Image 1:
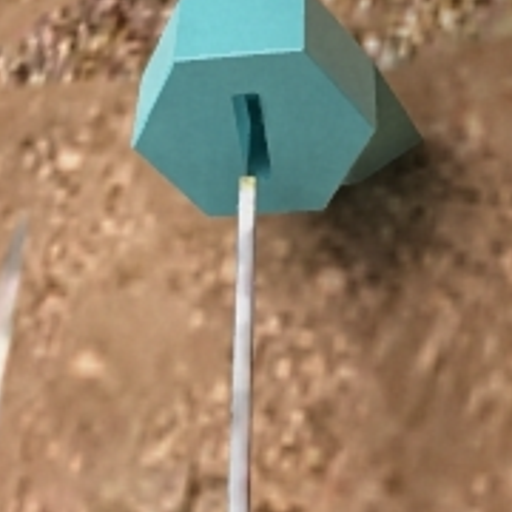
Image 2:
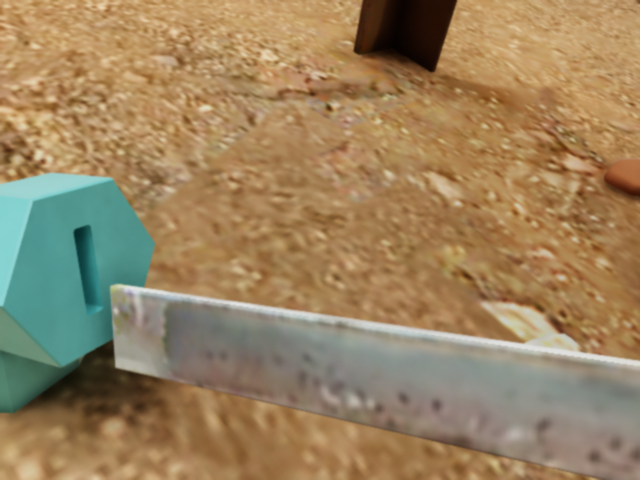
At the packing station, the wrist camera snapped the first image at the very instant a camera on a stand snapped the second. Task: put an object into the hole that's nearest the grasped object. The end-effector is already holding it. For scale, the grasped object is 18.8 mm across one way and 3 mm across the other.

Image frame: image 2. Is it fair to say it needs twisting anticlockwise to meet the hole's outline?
Yes
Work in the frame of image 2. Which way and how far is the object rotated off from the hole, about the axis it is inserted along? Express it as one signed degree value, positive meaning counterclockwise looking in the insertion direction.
-7°
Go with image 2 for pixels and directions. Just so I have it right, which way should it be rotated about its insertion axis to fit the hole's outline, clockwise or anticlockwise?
Anticlockwise
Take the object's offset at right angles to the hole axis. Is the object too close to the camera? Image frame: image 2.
No.
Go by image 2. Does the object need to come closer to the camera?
Yes.
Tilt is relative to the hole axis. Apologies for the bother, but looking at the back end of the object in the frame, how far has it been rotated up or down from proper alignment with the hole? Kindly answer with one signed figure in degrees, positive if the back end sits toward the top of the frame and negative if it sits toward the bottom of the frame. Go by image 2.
+2°
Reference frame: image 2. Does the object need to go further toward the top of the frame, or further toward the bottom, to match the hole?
Further toward the top
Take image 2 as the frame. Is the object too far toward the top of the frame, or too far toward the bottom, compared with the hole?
Too far toward the bottom
